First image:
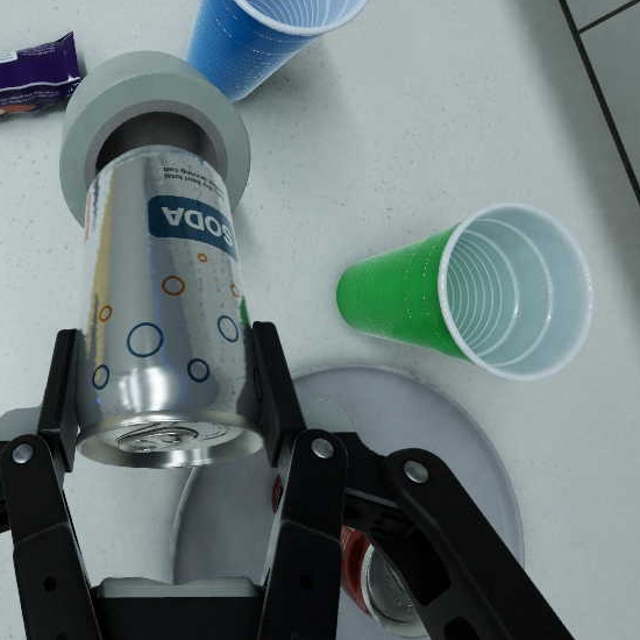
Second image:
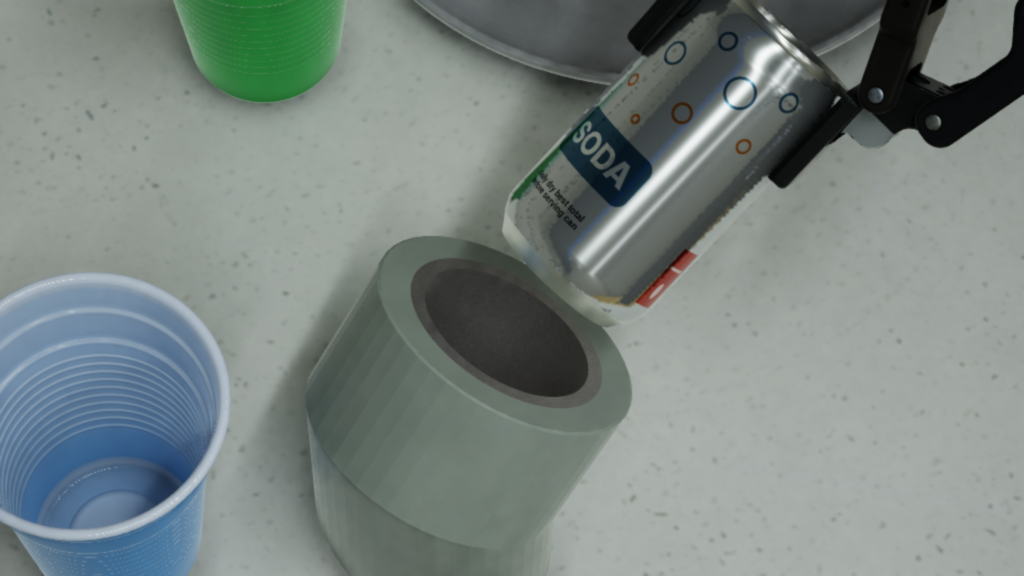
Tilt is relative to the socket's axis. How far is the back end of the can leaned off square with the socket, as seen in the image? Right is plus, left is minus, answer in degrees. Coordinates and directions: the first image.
-11.2°
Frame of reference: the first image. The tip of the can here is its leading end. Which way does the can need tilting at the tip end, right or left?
Left
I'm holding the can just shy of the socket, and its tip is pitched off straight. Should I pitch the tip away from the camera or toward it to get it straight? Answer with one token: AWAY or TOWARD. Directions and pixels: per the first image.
AWAY
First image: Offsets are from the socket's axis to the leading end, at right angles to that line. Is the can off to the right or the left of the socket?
It's off to the left.
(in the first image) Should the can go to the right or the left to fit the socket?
It should go to the right.
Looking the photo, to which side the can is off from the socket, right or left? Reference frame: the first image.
Left
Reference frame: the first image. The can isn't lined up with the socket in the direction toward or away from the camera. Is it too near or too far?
Too near
